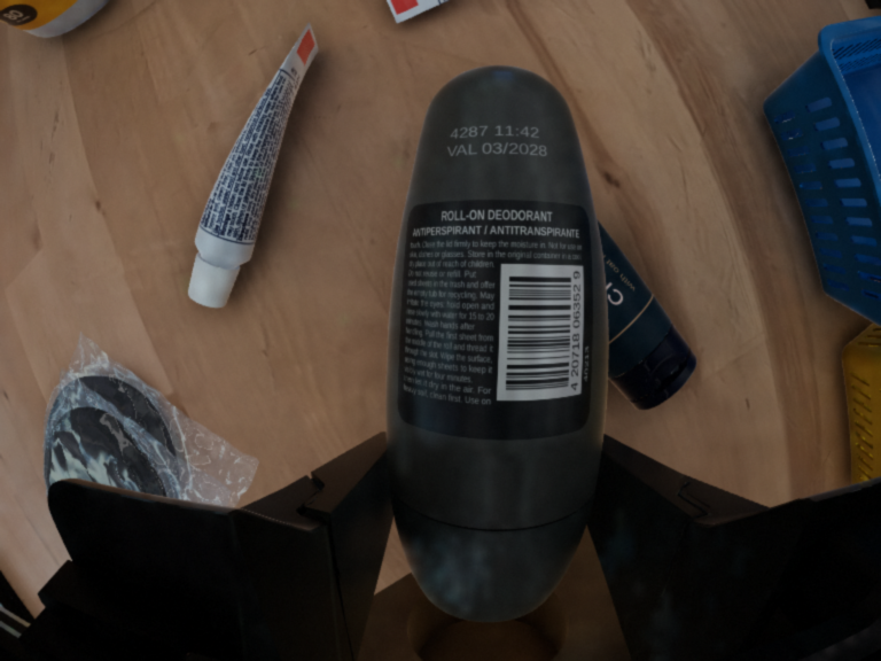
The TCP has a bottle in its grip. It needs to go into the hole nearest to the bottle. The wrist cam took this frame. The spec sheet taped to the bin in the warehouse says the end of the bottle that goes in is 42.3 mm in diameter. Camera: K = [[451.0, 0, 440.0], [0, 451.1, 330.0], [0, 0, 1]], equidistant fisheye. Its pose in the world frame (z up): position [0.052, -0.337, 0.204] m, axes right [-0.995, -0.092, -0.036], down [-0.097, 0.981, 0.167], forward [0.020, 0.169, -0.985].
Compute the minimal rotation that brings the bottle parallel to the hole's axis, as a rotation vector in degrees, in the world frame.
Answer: [-1, 0, 3]
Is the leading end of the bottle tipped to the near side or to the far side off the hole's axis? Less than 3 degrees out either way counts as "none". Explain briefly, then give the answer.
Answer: Leading end at (486, 581)
50 mm back along its center line: (496, 385)
If it were straight, that would be at (482, 387)
The difference has a component of 1.5 px to the far side
At about 1.46 px/mm, that's 1.5 / 1.46 = 1.0 mm
Its back end leans asin(1.0 / 50) = 1° that way, so its leading end points to the near side
So: none
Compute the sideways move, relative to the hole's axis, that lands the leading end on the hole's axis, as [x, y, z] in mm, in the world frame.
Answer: [-0.6, -0.1, -3.3]
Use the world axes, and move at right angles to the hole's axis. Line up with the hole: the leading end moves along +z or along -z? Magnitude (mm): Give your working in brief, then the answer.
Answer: Move right ≈ 0.4 mm, along [-0.99, -0.15, 0.05]
Move to the far side ≈ 3.3 mm, along [-0.05, -0.01, -1.00]
z: 0.4 × 0.05 + 3.3 × -1.0 = -3.3 mm
So: 3.3 mm -z
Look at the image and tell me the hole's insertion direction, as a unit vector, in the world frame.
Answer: [-0.15, 0.99, 0.00]
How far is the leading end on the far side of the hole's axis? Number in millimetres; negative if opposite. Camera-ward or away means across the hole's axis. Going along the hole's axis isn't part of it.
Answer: -3.3
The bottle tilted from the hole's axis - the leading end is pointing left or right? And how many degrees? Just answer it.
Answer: 3 degrees left
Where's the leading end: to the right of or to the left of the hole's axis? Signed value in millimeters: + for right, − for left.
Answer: -0.4
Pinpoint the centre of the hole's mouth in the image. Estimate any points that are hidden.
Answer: (488, 621)
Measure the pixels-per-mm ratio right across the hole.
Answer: 3.7
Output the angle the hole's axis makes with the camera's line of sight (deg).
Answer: 43
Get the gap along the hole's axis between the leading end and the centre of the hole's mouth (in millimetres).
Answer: 18.1
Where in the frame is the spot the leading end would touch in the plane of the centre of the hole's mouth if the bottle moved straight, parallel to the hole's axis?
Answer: (486, 629)
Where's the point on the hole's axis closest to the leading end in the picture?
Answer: (487, 573)
